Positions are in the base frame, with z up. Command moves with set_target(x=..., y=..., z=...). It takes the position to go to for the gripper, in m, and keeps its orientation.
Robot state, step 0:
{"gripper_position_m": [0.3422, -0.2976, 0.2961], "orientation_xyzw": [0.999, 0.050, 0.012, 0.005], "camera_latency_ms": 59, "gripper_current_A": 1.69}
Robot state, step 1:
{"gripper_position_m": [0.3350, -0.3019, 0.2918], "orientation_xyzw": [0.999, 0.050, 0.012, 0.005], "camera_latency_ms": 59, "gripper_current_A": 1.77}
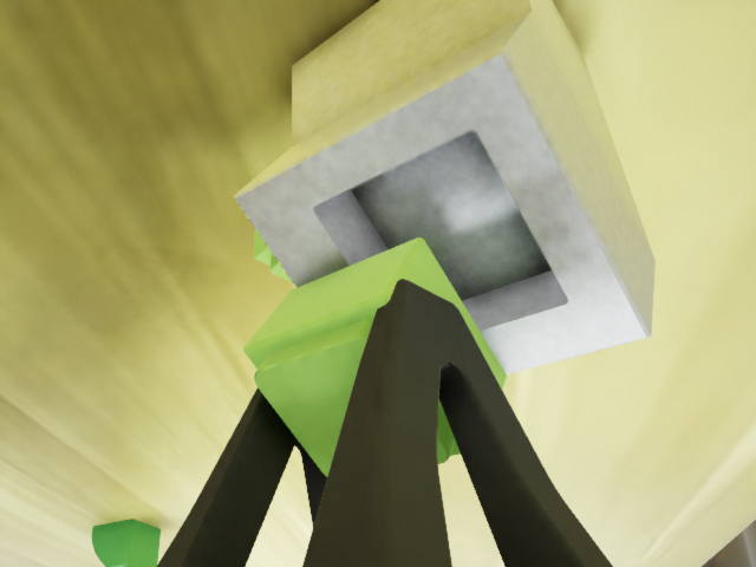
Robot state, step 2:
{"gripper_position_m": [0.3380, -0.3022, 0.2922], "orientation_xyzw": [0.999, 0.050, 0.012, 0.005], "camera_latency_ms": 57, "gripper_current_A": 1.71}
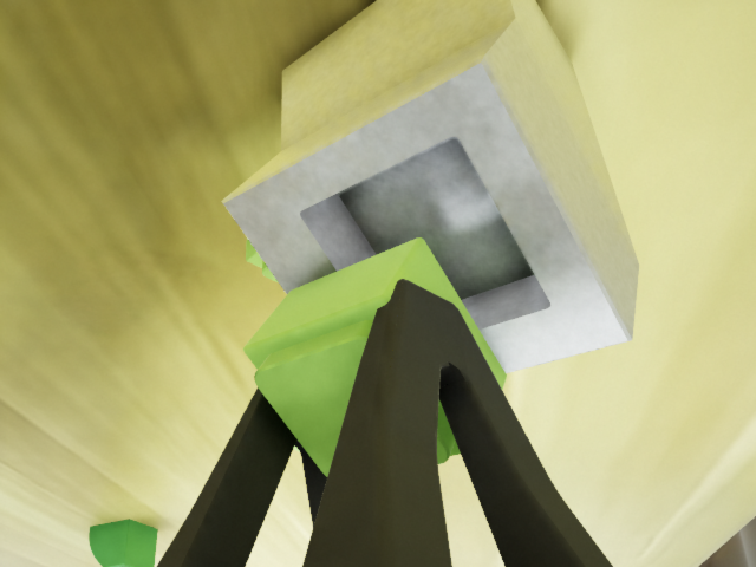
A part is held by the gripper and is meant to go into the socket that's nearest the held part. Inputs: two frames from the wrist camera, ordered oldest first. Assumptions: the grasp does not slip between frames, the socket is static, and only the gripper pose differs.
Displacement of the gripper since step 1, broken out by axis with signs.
[0.0030, -0.0003, 0.0004]
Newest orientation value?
[0.999, 0.050, 0.012, 0.005]
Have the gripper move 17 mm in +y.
set_target(x=0.3380, y=-0.2852, z=0.2922)
